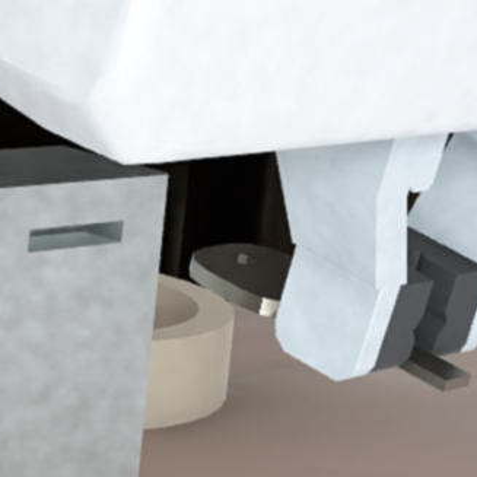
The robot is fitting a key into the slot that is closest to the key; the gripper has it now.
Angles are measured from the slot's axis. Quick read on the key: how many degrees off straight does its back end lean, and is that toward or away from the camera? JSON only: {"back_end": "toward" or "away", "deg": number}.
{"back_end": "away", "deg": 5}

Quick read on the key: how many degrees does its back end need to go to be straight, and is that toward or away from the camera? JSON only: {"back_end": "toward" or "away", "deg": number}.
{"back_end": "toward", "deg": 5}

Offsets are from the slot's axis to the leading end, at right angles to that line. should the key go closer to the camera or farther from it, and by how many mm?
farther from the camera, 1.4 mm

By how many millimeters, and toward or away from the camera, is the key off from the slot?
1.4 mm toward the camera.

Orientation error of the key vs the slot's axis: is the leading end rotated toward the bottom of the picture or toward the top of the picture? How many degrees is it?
up, 10°

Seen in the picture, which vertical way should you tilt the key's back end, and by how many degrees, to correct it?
Up, 10°

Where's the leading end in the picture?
[215, 253]

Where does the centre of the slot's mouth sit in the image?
[76, 236]

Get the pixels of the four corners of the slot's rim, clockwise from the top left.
[29, 229], [123, 220], [121, 242], [27, 252]

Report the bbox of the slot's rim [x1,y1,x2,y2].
[27, 220, 123, 252]

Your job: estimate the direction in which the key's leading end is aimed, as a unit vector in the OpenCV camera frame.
[-0.71, -0.37, 0.60]

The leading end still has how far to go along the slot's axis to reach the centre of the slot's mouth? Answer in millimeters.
34.9 mm

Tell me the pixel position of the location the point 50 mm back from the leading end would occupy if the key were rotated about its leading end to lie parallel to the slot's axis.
[443, 318]
